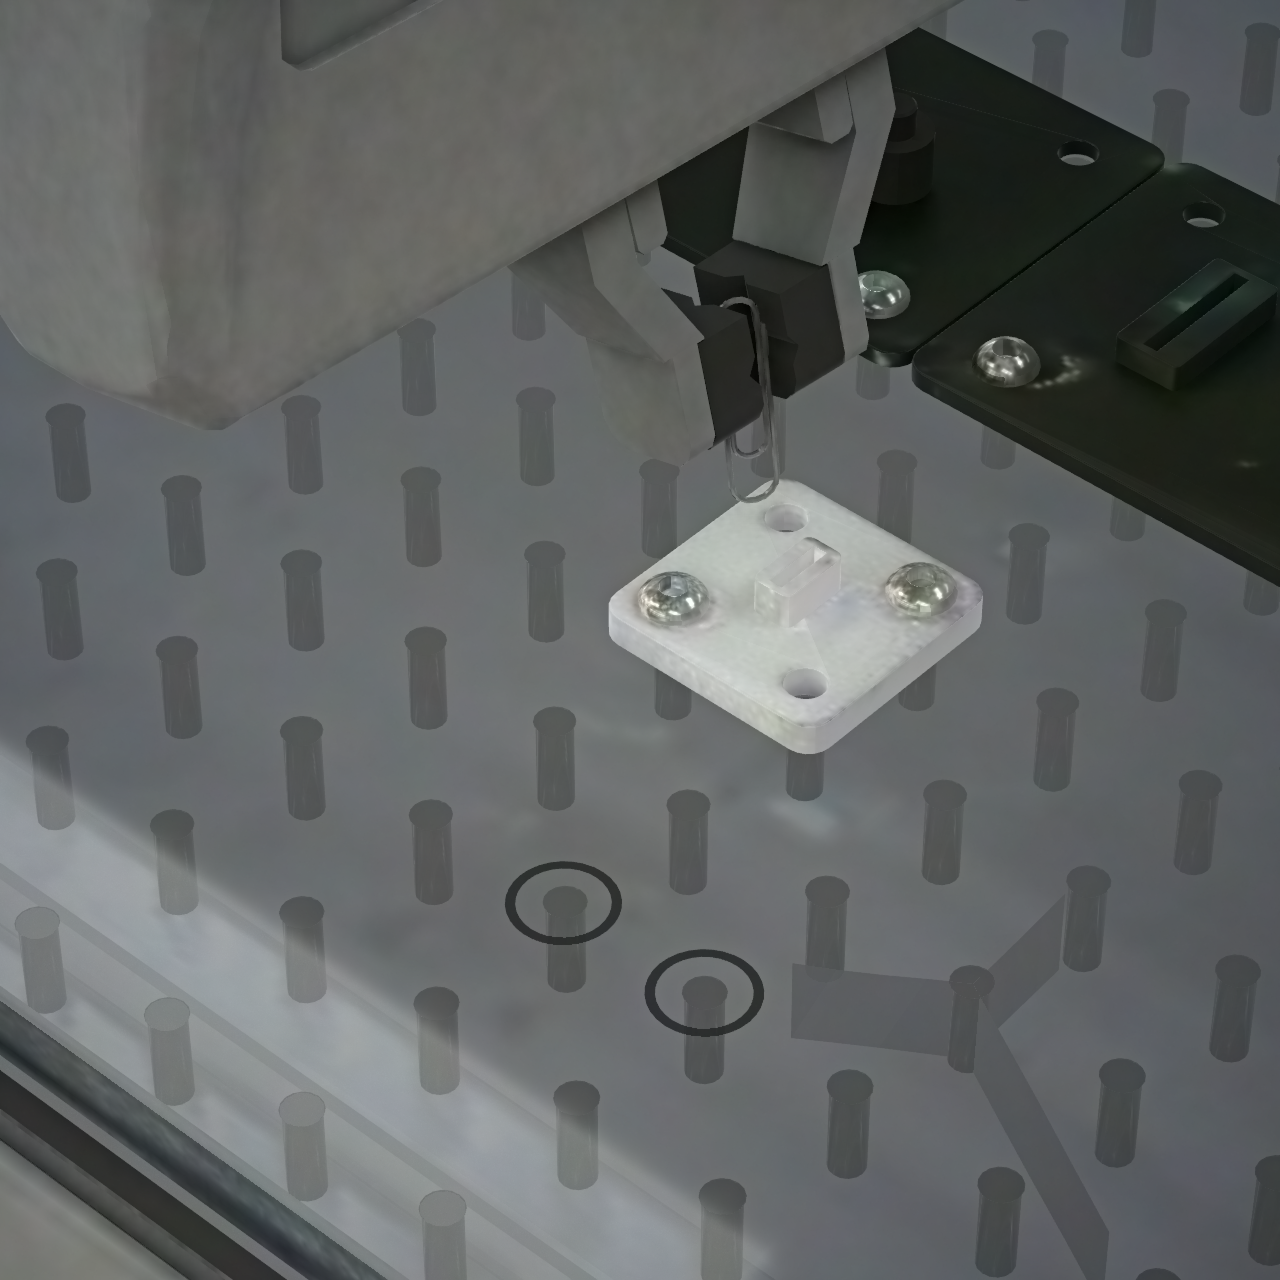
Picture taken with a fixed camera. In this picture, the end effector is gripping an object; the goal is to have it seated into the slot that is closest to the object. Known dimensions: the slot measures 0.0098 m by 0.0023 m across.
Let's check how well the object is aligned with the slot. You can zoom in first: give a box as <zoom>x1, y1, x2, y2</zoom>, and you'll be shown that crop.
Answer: <zoom>620, 410, 850, 640</zoom>
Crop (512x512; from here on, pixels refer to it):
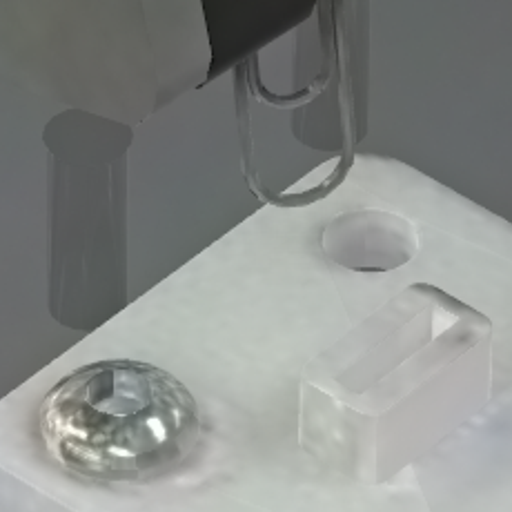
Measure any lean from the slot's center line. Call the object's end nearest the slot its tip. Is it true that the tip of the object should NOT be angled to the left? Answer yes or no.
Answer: no
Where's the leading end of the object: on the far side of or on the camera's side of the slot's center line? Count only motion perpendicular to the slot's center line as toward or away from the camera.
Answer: Far side
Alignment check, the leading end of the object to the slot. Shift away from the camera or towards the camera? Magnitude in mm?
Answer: Towards, 6.7 mm
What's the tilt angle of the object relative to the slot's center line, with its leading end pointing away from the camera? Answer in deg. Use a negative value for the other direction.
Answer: -5.2
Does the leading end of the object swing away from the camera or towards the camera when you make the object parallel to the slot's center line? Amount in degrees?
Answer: Away, 5.2°
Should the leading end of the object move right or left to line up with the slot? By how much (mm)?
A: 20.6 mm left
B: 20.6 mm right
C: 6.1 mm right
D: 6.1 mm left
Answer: C
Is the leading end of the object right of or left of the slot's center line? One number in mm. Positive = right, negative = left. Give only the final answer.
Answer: -6.1
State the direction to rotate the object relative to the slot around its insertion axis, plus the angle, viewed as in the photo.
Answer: counterclockwise, 29.6°
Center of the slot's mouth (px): [396, 347]
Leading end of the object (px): [303, 205]
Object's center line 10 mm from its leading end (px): [291, 76]
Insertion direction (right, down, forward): [0.00, 0.74, 0.67]
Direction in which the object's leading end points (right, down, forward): [0.09, 0.79, 0.60]
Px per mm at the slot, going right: 15.8
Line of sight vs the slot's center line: 48.5°
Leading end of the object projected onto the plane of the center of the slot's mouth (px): [302, 275]
